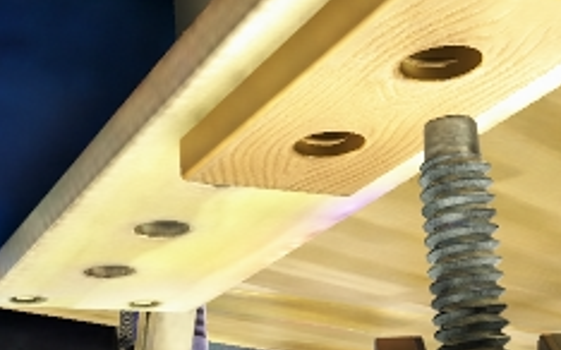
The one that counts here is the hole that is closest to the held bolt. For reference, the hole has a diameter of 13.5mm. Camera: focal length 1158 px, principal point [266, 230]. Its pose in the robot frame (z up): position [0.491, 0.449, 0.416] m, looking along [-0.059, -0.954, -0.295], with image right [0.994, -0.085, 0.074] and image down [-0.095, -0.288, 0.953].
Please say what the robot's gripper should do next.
Shift the held bolt 2 mm away from the viewer. Then push it straight in.
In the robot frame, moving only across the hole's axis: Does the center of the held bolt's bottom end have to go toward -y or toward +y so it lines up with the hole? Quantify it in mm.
2 mm -y
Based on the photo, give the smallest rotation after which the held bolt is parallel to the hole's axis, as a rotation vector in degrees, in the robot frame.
[-2, 1, 0]
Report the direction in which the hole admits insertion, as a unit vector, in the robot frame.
[0.00, 0.00, -1.00]
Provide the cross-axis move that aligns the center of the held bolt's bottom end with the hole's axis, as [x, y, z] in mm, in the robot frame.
[0.1, -2.1, 0.0]
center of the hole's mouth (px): [441, 64]
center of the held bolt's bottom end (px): [449, 122]
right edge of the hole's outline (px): [483, 58]
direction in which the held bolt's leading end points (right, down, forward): [-0.06, -0.96, 0.26]
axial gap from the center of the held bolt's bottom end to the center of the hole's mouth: 11 mm
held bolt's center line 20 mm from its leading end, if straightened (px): [465, 244]
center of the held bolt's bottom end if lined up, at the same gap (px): [449, 127]
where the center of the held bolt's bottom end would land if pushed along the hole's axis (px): [441, 59]
